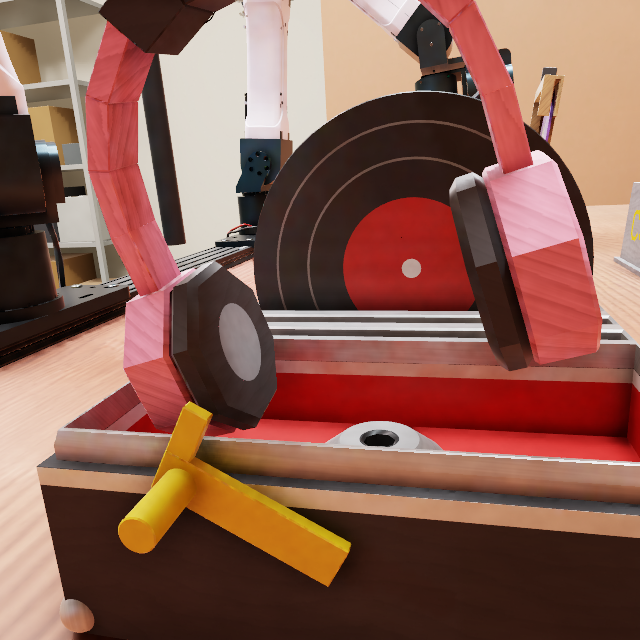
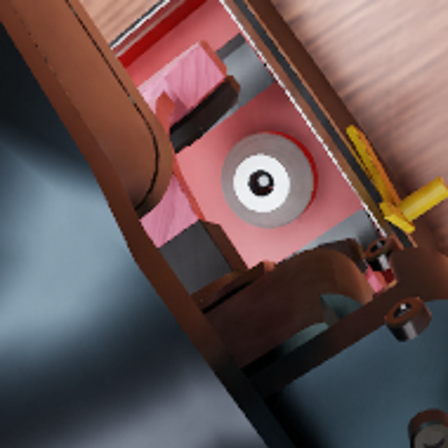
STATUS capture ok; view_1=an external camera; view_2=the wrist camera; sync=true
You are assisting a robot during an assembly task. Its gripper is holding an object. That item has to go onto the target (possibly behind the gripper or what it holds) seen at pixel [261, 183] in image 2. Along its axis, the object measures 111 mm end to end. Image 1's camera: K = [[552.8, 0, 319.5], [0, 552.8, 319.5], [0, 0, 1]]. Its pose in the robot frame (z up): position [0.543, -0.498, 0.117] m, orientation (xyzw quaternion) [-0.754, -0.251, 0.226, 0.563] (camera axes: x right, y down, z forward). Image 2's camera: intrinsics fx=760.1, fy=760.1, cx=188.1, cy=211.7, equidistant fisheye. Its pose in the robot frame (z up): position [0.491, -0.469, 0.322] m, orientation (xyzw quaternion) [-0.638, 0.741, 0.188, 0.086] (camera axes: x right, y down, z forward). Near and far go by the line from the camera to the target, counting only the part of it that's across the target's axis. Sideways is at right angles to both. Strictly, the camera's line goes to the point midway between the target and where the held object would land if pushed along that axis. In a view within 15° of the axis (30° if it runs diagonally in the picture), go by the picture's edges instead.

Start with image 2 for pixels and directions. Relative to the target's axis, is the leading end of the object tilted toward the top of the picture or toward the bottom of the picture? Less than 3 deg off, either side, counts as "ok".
Up
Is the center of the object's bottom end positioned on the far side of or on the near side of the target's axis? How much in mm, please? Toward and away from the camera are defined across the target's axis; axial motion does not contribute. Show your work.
Image 2: leading end at [249, 189], target at [261, 183]
Image 1: leading end at [376, 383], target at [379, 438]
Let g be the gap along the axis, d the offset away from image 2's camera, and s the offset downward in image 2
s ≈ 0.0 mm
In image 2 it looks 4.7 mm out along the axis: 0.31 g + 0.95 d = 4.7
In image 1 it looks 14.4 mm out along the axis: 0.89 g + 0.44 d + 0.14 s = 14.4
Solving: g = 16.4 mm, d = -0.4 mm
So: Near side, 0.4 mm
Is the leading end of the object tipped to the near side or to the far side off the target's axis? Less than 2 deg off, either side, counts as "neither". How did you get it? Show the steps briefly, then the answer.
Leading end at [249, 189]
50 mm back along its center line: [246, 238]
If it were straight, that would be at [201, 212]
The difference has a component of 26.4 px to the near side
At about 3.06 px/mm, that's 26.4 / 3.06 = 8.6 mm
Its tail end leans asin(8.6 / 50) = 10° that way, so its leading end points to the far side
So: Far side
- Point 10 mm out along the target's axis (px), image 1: [378, 405]
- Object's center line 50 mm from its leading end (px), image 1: [309, 208]
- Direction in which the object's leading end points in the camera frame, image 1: [0.36, 0.88, 0.31]
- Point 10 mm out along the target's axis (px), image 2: [253, 187]
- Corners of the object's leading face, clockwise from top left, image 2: [134, 89], [180, 53], [356, 282], [310, 312]
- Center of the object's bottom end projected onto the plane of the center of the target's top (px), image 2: [262, 183]
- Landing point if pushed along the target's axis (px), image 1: [378, 439]
